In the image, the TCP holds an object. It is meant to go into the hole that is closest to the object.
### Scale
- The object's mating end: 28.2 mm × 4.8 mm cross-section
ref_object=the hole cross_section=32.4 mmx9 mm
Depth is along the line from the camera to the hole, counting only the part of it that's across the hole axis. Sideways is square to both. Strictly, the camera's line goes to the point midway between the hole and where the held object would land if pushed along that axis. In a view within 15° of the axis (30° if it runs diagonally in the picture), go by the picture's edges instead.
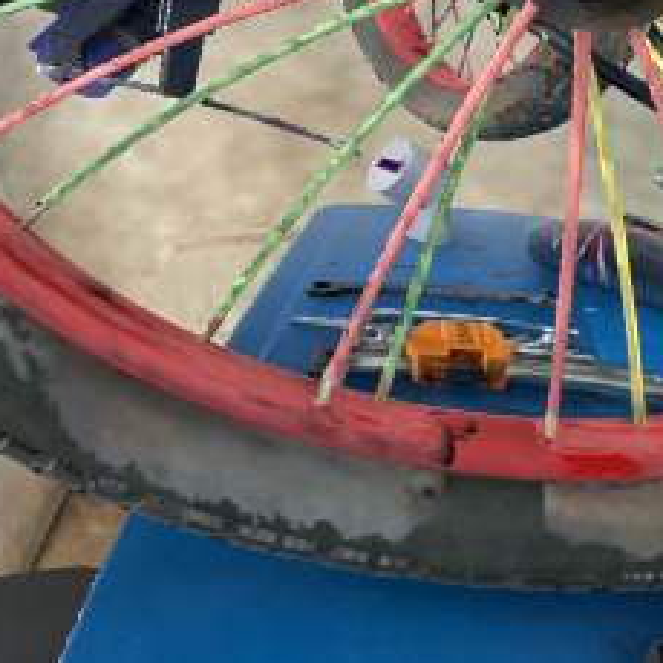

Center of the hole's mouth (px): (389, 164)
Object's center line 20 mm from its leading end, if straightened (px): (334, 141)

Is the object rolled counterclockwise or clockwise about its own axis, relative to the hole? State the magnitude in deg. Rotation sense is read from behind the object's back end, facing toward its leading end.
Can't tell exactly from this view: probably between 30.0° clockwise and 9.0° counterclockwise. I'd look again from closer, or from another side.
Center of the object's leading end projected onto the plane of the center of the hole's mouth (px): (389, 167)
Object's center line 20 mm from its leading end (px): (333, 142)

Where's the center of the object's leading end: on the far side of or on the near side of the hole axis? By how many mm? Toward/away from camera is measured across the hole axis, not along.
Can't tell exactly from this view: probably between 17.0 mm to the near side and 4.0 mm to the far side. I'd look again from closer, or from another side.
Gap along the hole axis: 29.7 mm
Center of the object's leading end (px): (356, 151)
